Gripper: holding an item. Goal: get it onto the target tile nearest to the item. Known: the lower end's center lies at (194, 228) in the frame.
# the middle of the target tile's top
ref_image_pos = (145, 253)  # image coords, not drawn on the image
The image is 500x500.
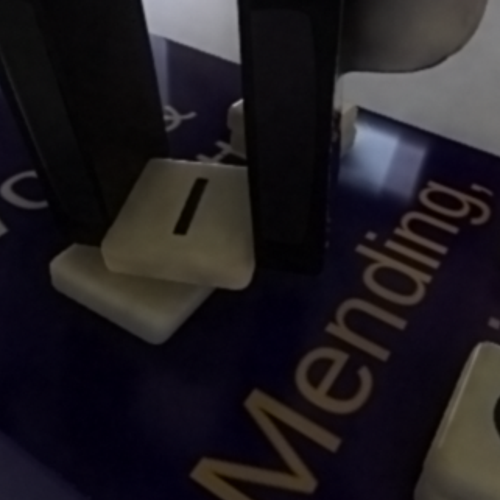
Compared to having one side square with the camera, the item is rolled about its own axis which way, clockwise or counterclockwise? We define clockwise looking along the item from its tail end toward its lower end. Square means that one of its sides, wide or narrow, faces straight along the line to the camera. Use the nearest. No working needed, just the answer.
clockwise

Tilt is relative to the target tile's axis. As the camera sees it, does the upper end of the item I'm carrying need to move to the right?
Yes

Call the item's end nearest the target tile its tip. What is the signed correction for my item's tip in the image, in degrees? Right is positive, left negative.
-9.4°

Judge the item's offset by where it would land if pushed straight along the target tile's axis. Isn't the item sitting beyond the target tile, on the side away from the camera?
Yes

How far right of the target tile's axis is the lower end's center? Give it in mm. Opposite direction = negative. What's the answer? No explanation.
6.6

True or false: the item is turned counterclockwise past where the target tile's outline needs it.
True
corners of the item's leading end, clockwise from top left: (151, 177), (276, 190), (248, 293), (102, 271)
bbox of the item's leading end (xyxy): [102, 177, 276, 293]
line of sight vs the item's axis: 45.9°
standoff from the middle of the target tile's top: 4.0 mm
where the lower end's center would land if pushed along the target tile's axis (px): (193, 250)
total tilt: 10.8°
